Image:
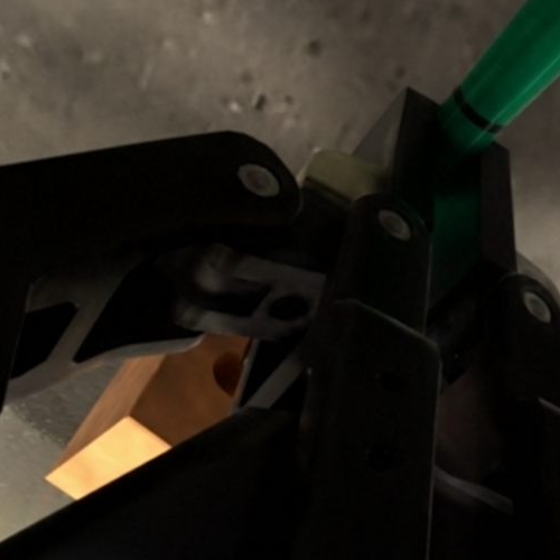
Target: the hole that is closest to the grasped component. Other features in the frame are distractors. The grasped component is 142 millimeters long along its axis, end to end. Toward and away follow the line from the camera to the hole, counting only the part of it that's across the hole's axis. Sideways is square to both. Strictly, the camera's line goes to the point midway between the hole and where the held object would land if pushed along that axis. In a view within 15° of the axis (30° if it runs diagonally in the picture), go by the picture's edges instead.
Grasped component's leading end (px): (246, 363)
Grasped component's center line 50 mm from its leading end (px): (362, 236)
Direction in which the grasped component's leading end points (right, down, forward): [-0.55, 0.59, 0.59]
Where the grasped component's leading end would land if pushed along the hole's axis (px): (240, 367)

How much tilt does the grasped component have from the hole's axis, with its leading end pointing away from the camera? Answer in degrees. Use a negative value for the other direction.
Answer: 2

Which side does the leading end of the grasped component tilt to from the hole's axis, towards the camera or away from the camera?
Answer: Away

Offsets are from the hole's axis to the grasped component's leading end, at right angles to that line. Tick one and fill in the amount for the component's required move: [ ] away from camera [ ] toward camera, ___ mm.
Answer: Toward camera, 2.9 mm

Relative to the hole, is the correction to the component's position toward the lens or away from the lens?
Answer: Toward the lens

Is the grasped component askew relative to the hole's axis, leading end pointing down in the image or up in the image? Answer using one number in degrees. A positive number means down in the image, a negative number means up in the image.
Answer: 8

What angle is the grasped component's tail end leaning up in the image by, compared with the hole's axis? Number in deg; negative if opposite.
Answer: 8

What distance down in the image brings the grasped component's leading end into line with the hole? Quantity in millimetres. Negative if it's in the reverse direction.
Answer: 0.4
